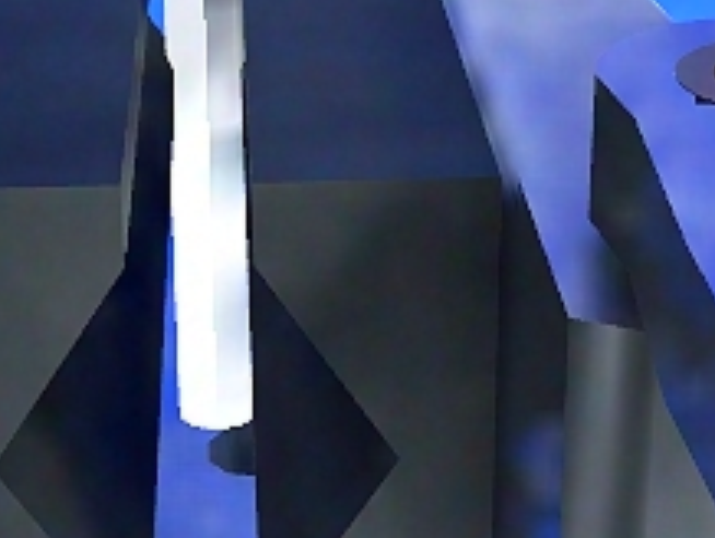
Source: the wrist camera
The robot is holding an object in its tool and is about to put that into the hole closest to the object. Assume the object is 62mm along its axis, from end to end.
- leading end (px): [218, 410]
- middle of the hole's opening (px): [262, 446]
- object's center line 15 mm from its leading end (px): [210, 190]
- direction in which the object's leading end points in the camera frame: [0.02, 0.93, 0.37]
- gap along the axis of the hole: 3.2 mm
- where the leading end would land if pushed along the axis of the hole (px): [223, 453]
